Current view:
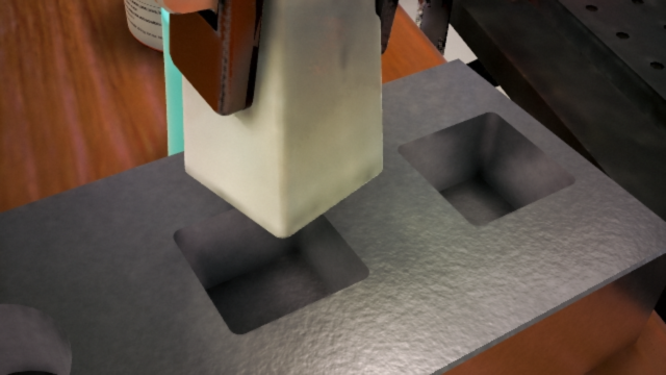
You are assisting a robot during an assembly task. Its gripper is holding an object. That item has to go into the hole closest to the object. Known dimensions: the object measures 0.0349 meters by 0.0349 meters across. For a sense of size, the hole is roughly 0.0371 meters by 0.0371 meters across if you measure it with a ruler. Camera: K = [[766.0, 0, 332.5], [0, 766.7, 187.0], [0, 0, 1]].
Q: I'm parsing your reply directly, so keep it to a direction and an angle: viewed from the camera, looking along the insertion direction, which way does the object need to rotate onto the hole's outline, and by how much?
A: clockwise 15°
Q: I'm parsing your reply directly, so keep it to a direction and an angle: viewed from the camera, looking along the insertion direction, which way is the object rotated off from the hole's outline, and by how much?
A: counterclockwise 15°
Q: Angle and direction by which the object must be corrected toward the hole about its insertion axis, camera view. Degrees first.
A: 15° clockwise
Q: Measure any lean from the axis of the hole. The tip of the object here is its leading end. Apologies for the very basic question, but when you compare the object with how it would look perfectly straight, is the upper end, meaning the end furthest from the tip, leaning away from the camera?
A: Yes
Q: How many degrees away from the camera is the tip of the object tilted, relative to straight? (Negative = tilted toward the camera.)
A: -2°
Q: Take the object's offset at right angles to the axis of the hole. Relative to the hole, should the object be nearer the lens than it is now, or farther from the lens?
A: Nearer
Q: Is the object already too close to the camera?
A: No
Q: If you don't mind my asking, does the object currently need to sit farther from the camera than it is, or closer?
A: closer
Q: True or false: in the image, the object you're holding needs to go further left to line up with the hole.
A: True
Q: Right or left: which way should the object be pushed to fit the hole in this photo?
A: It should be pushed to the left.
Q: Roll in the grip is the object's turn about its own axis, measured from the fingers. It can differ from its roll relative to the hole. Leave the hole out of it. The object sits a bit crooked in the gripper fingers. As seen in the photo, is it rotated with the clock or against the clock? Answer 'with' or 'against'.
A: against
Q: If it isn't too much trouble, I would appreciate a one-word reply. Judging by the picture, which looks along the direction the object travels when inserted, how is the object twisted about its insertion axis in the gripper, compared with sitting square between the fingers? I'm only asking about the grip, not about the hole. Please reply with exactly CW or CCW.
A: CCW
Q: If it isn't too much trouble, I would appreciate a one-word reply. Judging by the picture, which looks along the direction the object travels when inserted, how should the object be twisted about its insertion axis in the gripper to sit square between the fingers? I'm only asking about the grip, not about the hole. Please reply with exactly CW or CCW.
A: CW
